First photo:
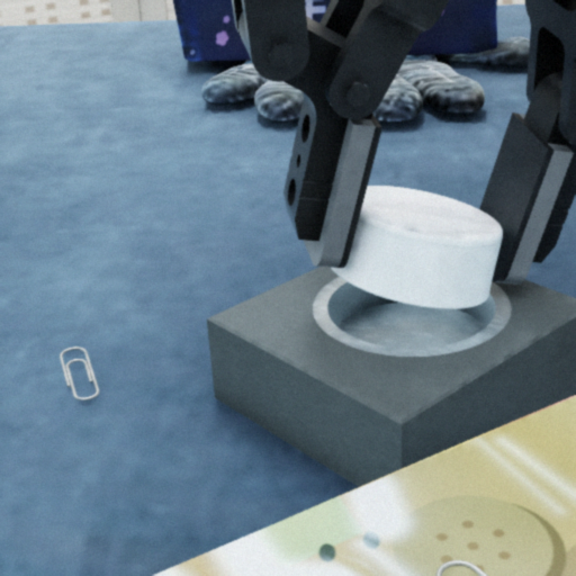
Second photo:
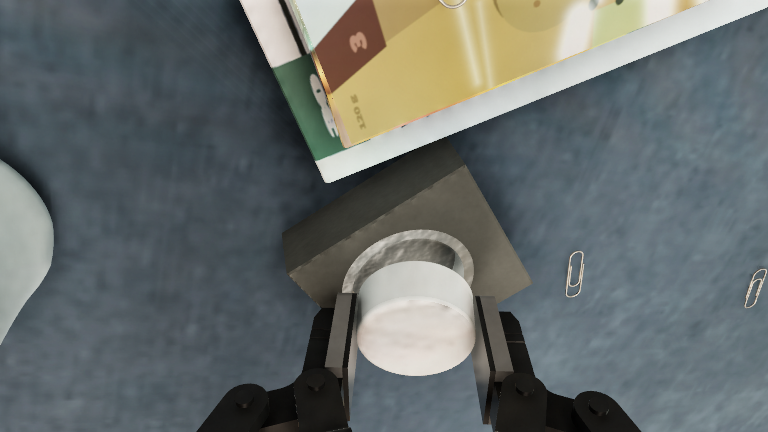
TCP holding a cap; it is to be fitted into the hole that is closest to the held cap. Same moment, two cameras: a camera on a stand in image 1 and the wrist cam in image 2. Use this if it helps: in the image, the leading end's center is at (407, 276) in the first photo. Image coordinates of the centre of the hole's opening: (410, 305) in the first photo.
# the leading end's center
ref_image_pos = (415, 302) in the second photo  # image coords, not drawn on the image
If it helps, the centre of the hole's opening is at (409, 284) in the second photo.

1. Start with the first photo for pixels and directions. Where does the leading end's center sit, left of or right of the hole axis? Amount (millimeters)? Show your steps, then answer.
Leading end at (407, 276), hole at (410, 305)
Gap along the axis ≈ 7.3 mm
Pushed straight in, it lands at (407, 302)
Its miss has a component of 3.1 px left
Scale that way ≈ 4.03 px/mm
Offset = 3.1 / 4.03 = 0.8 mm
Final answer: left, 0.8 mm
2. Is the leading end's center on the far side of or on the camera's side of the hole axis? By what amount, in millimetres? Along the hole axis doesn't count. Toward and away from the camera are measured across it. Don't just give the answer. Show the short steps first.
The first photo: leading end at (407, 276), hole at (410, 305)
The second photo: leading end at (415, 302), hole at (409, 284)
Let g be the gap along the axis, d the offset away from the first photo's camera, and s the offset to the right in the first photo
s ≈ -0.8 mm
In the first photo it looks 7.2 mm out along the axis: 0.88 g + 0.48 d = 7.2
In the second photo it looks -0.3 mm across the axis (right is positive): -0.57 d - 0.82 s = -0.3
Solving: g = 7.3 mm, d = 1.7 mm
Final answer: far side, 1.7 mm
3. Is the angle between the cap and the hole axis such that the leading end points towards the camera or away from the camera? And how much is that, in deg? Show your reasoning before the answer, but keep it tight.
If it were straight, the cap would be seen about 63° from end-on
It's seen about 72° from end-on
Its back end leans 72 - 63 = 9° away from the camera, so its leading end points towards the camera
Final answer: towards, 9 deg
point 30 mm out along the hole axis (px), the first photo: (410, 193)
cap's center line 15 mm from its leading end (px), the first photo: (421, 218)
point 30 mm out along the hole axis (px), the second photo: (433, 346)
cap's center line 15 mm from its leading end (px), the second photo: (415, 335)
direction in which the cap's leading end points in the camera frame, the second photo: [0.03, -0.62, 0.78]
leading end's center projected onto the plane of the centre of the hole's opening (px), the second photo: (409, 288)
